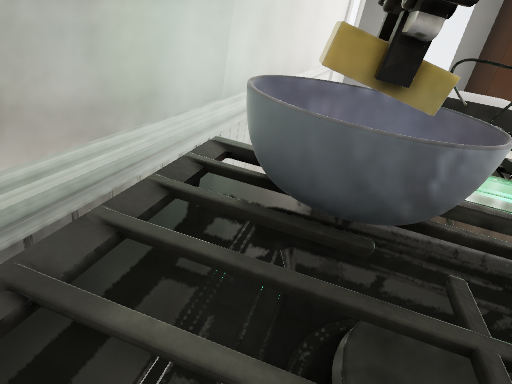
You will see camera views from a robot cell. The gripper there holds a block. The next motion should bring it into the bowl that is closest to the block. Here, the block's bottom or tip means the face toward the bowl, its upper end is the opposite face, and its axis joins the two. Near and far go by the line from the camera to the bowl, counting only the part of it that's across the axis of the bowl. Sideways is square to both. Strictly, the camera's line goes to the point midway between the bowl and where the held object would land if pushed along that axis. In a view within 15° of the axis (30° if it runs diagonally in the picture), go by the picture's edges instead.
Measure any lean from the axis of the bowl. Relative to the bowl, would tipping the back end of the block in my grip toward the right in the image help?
No
